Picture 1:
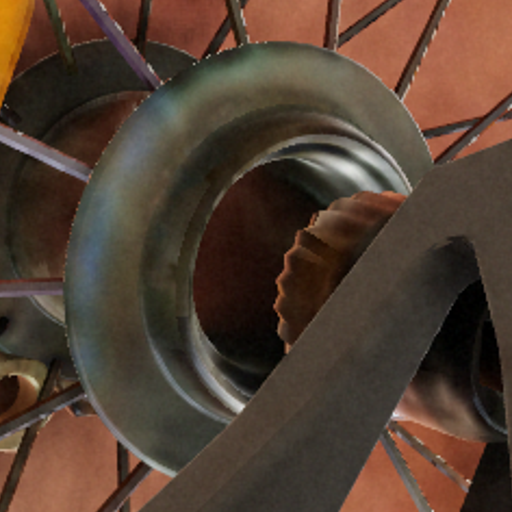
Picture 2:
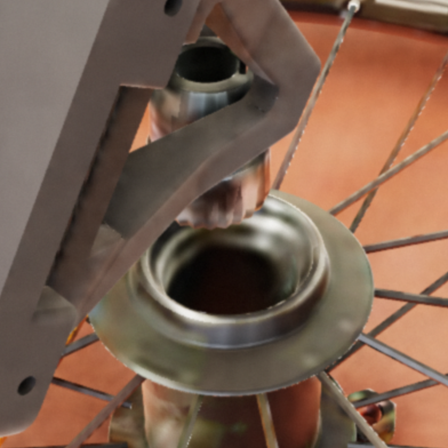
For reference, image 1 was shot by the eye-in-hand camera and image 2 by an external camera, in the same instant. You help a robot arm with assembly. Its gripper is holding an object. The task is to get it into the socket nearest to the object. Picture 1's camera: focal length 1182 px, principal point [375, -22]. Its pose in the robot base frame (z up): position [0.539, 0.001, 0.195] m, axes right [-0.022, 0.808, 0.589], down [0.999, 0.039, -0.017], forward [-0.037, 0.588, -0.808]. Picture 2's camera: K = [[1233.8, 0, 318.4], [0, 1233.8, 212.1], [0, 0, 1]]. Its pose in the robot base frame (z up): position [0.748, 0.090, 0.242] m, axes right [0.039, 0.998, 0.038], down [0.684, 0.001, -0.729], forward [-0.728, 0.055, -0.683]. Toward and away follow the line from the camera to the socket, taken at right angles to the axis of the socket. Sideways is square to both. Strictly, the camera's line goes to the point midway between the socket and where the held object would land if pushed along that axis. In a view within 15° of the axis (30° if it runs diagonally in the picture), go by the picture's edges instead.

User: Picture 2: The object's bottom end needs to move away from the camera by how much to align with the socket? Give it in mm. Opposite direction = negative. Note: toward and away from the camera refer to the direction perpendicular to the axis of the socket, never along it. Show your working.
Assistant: Picture 2: leading end at [209, 193], socket at [230, 249]
Picture 1: leading end at [351, 289], socket at [312, 273]
Let g be the gap along the axis, d the offset away from picture 2's camera, and s the offset to the right in picture 2
s ≈ -3.8 mm
In picture 2 it looks 11.0 mm out along the axis: 0.71 g + 0.71 d + 0.01 s = 11.0
In picture 1 it looks 0.3 mm across the axis (down is positive): -0.92 d - 0.39 s = 0.3
Solving: g = 14.3 mm, d = 1.3 mm
=> -1.3
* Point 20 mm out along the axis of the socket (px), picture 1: [407, 305]
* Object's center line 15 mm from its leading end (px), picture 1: [432, 314]
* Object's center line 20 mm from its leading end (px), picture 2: [207, 111]
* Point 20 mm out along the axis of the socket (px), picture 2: [228, 175]
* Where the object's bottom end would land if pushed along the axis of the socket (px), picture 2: [210, 245]
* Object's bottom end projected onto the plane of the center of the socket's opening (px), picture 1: [287, 267]
